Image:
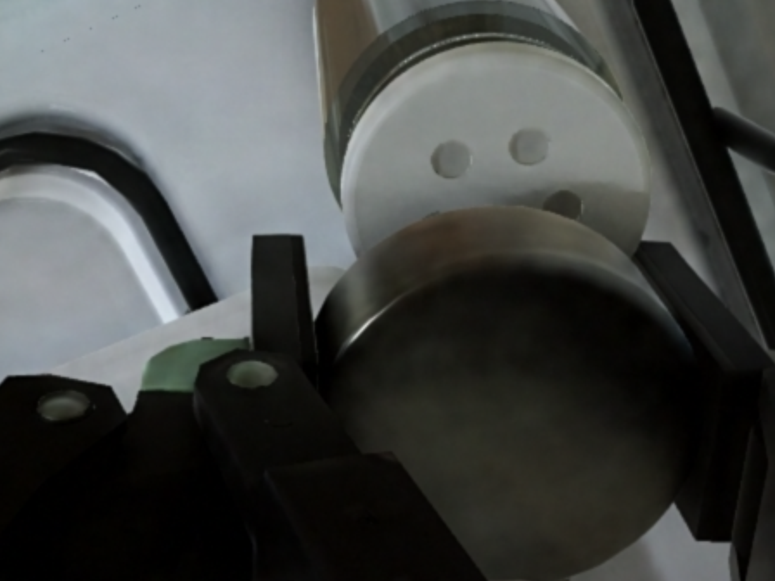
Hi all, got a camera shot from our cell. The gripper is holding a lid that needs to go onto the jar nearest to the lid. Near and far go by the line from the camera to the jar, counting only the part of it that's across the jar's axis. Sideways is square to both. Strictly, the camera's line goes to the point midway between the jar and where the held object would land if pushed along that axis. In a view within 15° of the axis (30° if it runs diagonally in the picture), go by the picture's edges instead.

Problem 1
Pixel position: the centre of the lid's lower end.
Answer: [483, 368]
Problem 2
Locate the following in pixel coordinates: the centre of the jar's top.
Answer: [497, 202]
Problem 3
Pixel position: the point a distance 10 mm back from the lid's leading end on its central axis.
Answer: [501, 414]
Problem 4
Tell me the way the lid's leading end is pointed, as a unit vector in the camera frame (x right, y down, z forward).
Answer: [0.00, -0.33, 0.94]
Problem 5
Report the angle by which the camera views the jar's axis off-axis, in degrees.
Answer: 25.0 degrees
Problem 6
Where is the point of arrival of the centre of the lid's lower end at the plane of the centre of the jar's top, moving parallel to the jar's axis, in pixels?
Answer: [467, 313]
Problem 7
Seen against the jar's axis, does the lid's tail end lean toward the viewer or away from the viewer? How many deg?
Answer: Away, 1.3 degrees
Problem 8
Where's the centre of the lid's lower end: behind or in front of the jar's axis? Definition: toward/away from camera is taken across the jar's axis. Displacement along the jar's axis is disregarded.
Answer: Behind
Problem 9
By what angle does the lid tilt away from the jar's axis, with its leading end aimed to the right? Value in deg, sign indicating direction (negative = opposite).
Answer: -2.9
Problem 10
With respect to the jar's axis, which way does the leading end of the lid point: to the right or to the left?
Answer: Left
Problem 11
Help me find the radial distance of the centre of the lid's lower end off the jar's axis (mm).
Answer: 16.2 mm
